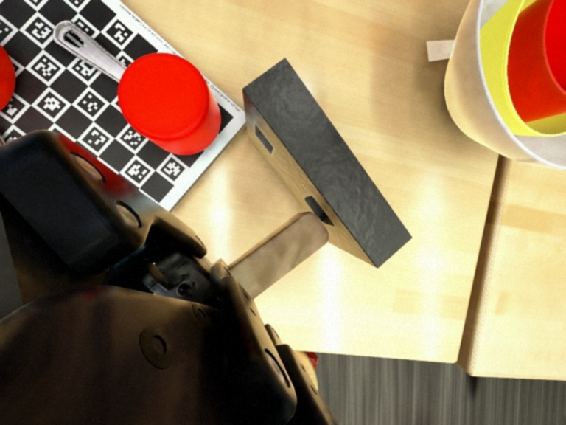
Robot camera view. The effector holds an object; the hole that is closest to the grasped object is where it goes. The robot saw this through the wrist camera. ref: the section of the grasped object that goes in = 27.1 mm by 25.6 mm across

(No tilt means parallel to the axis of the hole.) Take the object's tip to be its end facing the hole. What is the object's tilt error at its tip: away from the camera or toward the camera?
The tip is off by 14° away from the camera.
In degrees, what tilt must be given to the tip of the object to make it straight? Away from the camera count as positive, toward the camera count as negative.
-14°
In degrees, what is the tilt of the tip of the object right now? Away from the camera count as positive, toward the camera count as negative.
+14°
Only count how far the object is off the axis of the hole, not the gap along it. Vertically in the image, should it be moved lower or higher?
Higher
